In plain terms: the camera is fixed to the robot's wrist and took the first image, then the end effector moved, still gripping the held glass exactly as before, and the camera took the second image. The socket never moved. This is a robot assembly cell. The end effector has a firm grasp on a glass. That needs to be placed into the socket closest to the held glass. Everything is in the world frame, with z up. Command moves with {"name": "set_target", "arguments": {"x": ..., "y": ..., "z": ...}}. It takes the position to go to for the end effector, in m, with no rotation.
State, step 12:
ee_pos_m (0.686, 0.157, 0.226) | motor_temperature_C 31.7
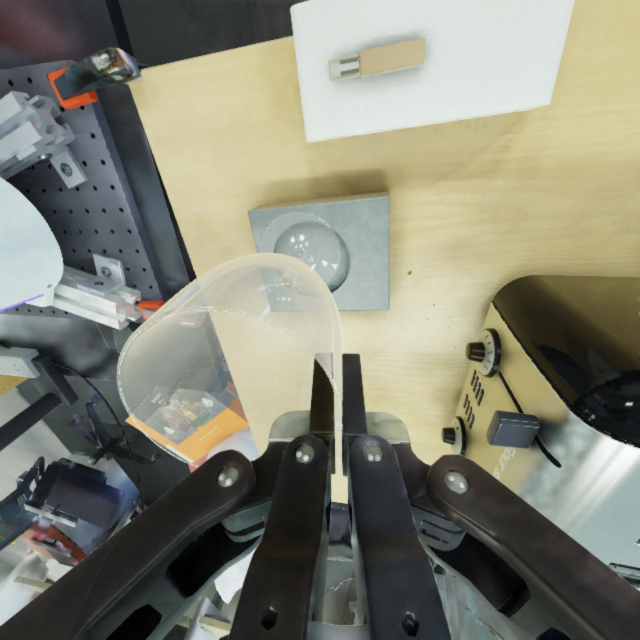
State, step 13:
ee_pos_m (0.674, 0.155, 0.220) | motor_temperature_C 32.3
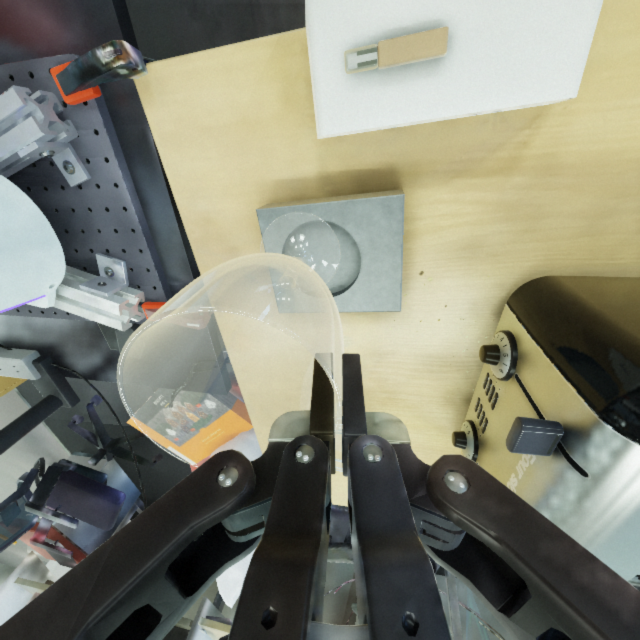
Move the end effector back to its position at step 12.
{"name": "set_target", "arguments": {"x": 0.686, "y": 0.157, "z": 0.226}}
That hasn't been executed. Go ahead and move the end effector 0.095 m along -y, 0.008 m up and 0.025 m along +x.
{"name": "set_target", "arguments": {"x": 0.699, "y": 0.060, "z": 0.228}}
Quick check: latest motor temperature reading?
32.3 C
